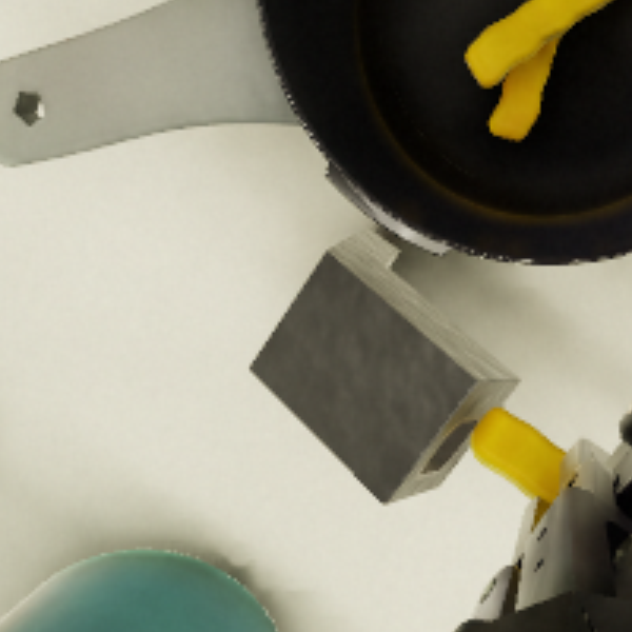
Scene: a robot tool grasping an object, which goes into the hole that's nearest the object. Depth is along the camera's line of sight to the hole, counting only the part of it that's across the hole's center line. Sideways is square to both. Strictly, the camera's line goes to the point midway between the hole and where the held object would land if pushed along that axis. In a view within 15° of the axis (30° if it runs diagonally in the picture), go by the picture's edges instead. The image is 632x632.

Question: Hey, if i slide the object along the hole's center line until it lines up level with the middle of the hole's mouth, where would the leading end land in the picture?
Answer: [470, 414]
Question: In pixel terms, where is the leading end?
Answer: [478, 422]
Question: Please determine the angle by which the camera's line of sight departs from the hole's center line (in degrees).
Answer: 76°
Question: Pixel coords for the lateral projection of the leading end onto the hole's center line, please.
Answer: [457, 454]
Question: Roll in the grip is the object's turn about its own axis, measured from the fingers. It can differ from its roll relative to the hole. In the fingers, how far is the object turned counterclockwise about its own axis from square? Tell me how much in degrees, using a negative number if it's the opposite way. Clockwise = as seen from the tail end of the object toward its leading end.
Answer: -25
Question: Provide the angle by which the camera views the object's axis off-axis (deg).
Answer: 82°
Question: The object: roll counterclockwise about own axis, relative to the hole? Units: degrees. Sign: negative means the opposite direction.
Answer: -25
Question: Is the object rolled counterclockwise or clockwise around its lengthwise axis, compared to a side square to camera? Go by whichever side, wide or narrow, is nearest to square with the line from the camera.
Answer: clockwise
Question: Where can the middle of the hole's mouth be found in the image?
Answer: [449, 446]
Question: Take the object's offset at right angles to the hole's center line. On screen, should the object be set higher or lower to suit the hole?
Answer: lower
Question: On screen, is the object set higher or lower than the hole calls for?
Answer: higher
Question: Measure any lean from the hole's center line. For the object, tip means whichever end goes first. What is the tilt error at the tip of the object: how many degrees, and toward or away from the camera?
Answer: 5° toward the camera
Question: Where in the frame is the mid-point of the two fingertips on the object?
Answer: [591, 498]
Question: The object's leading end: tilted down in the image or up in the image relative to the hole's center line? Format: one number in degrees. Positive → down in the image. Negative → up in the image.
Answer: +3
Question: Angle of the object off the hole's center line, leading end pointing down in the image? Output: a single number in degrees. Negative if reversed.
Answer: +3
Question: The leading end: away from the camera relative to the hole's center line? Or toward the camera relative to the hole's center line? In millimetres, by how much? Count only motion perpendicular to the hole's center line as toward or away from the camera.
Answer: Hard to tell from this view: somewhere between 11 mm toward and 2 mm away. I'd look again from closer, or from another side.
